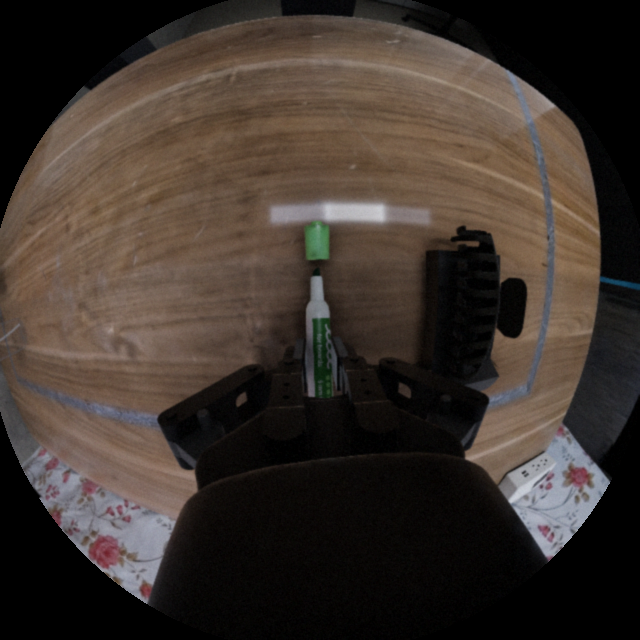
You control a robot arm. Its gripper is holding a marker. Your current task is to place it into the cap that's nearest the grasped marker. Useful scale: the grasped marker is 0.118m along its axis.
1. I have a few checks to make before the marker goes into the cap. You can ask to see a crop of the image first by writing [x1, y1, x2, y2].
[260, 250, 360, 350]
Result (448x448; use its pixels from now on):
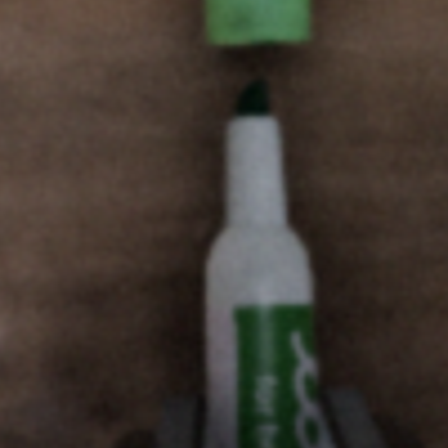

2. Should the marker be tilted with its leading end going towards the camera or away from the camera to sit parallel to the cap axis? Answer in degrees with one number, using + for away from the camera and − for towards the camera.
-14

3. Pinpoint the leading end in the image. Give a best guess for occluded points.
[256, 79]

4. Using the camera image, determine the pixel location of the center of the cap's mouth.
[259, 42]

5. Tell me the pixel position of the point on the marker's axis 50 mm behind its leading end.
[268, 404]

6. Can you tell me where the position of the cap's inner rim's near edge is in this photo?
[259, 42]

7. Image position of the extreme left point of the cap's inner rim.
[227, 43]

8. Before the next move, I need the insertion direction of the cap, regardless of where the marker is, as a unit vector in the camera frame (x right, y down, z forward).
[-0.03, -0.97, -0.24]

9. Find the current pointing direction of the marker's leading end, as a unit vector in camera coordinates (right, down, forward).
[-0.04, -1.00, 0.00]

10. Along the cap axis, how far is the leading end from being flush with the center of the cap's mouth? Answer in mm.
5.6 mm

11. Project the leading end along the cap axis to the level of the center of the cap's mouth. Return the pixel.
[255, 43]

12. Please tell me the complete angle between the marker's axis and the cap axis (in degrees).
14°
